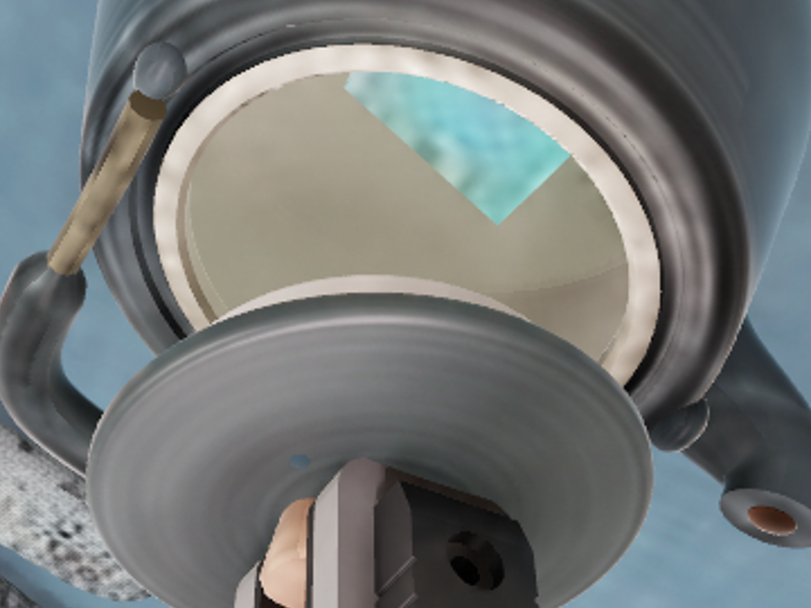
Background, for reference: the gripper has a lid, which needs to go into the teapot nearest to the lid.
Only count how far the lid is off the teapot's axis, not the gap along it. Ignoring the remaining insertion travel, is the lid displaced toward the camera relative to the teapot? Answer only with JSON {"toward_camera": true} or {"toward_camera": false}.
{"toward_camera": false}
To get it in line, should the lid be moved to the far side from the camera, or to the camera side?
To the camera side, 11 mm.
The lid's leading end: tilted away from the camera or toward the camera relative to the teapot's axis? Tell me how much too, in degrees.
Toward, 1°
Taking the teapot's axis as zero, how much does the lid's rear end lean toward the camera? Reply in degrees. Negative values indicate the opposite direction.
-1
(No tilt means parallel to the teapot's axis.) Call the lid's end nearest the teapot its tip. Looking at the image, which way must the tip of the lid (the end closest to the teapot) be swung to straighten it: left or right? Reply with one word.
right
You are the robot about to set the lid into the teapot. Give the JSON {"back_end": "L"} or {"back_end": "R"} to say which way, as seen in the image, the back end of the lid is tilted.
{"back_end": "R"}
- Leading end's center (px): (373, 423)
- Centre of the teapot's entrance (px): (401, 277)
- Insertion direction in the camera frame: [0.18, -0.69, 0.70]
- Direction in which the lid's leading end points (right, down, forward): [-0.06, -0.76, 0.65]
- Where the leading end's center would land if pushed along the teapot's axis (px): (397, 350)
